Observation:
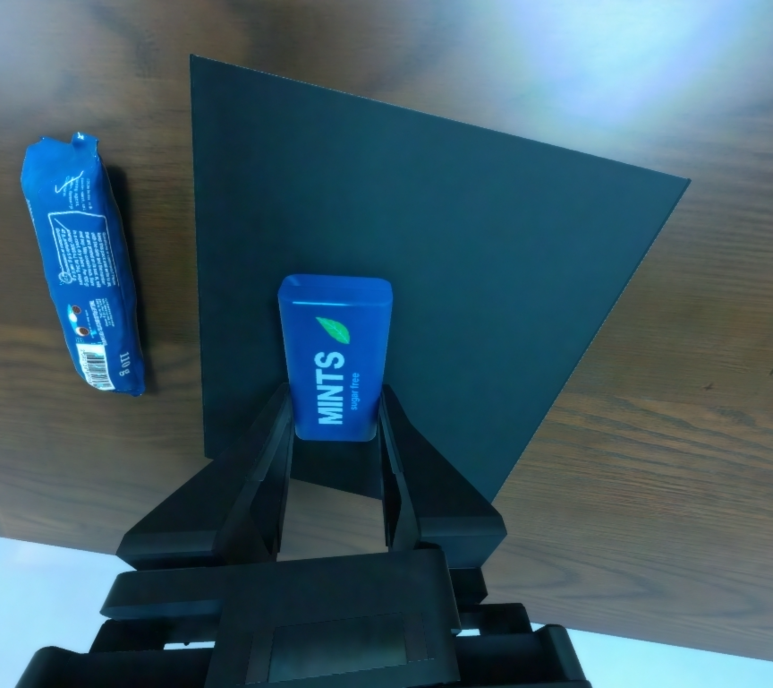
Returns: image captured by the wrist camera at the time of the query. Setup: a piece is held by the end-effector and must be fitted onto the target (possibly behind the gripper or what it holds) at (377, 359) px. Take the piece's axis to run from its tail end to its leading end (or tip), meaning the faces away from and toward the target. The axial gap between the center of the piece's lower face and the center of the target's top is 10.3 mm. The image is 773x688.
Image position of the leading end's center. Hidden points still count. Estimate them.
[338, 352]
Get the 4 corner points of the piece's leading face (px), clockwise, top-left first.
[292, 272], [384, 277], [371, 408], [304, 406]
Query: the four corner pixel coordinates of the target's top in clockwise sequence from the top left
[186, 50], [696, 178], [479, 525], [202, 457]
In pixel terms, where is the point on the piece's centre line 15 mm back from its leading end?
[336, 374]
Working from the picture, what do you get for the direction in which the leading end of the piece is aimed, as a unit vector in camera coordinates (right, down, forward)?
[-0.02, -0.61, 0.79]
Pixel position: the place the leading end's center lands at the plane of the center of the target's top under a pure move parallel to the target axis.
[342, 342]
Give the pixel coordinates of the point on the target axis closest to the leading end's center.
[375, 369]
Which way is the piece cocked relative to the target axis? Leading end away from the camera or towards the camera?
Towards
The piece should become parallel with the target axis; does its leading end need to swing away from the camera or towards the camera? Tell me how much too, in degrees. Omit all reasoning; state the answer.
Away, 9.6°
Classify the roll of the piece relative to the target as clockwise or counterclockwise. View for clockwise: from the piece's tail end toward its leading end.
Counterclockwise
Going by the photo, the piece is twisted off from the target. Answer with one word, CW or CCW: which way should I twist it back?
CW
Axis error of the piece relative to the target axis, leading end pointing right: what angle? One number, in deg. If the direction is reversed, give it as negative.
-9.4
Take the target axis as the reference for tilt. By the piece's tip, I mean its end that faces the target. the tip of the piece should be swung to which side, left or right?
right
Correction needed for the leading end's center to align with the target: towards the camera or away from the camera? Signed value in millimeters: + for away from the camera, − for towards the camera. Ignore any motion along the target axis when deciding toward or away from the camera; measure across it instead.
3.7
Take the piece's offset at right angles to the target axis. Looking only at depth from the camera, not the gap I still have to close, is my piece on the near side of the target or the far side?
It's on the near side.
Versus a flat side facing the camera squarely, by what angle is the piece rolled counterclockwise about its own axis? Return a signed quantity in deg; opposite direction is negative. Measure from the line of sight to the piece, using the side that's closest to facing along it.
4.2
